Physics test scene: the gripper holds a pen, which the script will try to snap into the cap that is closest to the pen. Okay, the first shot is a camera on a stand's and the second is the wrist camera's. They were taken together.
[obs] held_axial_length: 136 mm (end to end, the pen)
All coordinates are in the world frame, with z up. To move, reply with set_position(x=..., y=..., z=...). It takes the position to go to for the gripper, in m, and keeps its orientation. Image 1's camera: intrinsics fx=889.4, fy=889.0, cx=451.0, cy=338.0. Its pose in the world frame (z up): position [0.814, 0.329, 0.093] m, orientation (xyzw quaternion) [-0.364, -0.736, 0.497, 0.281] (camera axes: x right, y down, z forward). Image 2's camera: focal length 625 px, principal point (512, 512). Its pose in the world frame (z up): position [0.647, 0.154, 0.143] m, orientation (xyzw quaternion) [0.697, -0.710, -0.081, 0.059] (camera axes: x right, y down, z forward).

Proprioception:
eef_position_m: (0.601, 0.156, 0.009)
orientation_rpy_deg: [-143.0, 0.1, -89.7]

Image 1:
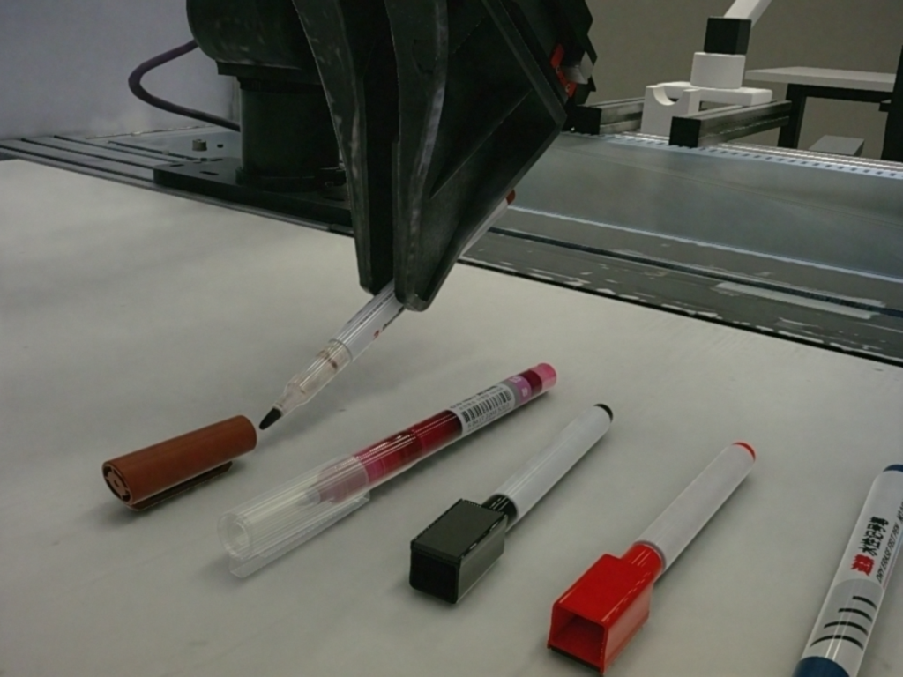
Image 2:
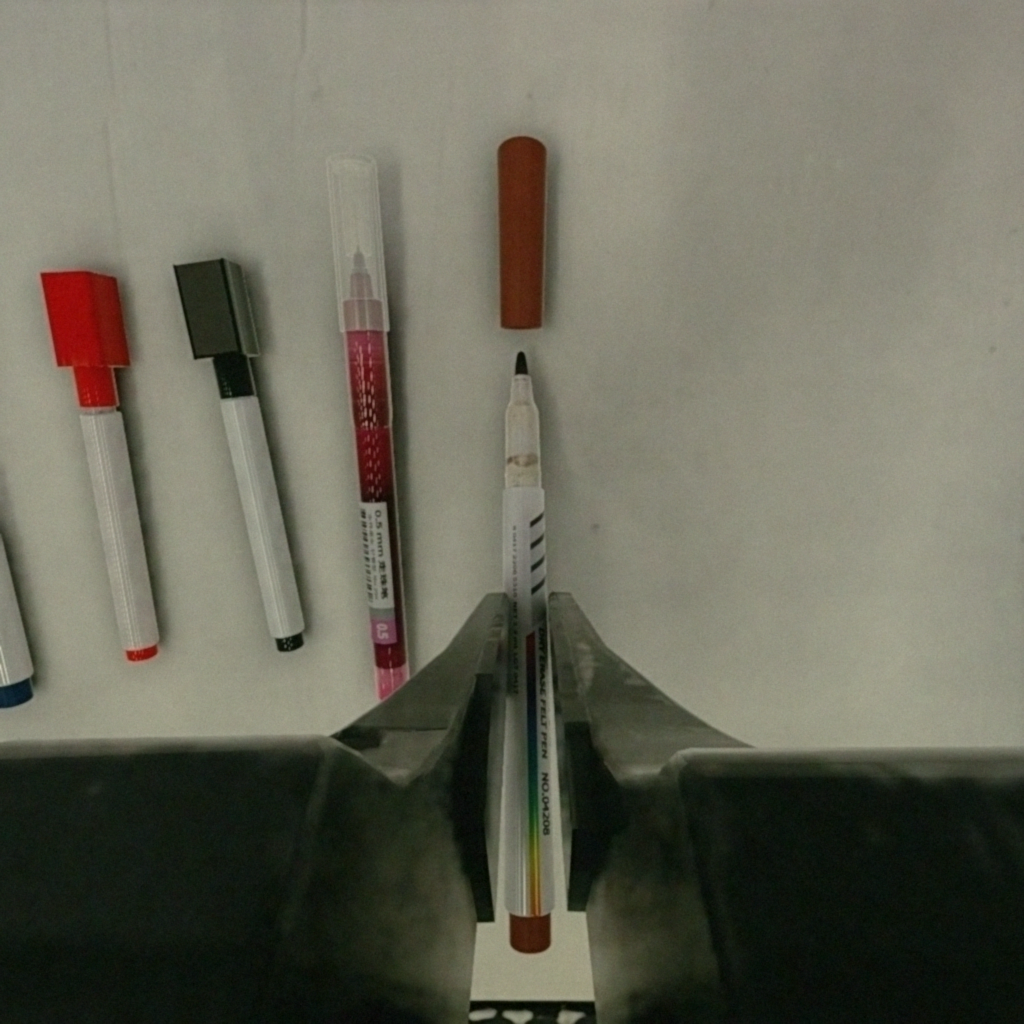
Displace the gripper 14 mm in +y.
set_position(x=0.601, y=0.170, z=0.009)
